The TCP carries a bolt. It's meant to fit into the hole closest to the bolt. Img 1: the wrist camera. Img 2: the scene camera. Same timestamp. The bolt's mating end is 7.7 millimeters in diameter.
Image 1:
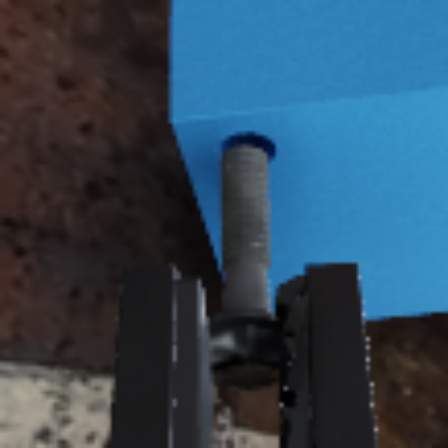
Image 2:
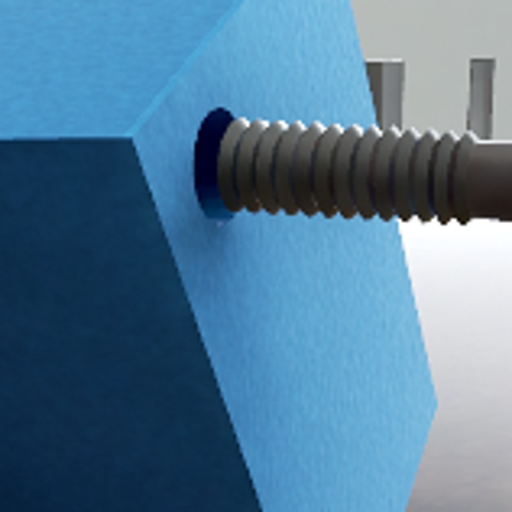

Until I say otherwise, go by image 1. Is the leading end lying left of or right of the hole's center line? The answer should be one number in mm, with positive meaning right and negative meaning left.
-0.5
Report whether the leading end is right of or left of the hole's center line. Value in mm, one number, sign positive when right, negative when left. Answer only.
-0.5
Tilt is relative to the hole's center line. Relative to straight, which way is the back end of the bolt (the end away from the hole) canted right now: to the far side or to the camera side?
Far side
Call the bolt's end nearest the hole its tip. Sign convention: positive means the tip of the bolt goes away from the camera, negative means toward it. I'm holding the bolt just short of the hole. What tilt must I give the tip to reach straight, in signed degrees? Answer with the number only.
3
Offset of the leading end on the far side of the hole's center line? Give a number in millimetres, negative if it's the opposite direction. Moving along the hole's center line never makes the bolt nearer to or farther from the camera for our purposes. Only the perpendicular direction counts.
-0.3
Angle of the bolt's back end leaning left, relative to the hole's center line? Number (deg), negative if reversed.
1
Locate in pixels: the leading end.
[244, 159]
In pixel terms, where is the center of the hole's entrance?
[246, 151]
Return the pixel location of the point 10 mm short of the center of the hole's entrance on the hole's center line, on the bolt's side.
[249, 202]
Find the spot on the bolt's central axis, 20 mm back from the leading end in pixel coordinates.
[246, 270]
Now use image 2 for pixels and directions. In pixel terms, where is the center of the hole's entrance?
[221, 166]
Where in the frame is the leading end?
[238, 165]
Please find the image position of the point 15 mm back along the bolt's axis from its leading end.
[416, 175]
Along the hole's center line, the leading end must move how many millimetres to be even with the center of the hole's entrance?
1.8 mm
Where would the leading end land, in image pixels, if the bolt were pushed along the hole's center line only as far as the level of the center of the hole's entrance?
[217, 165]
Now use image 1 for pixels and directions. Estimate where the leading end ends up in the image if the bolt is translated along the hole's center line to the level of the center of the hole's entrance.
[243, 150]
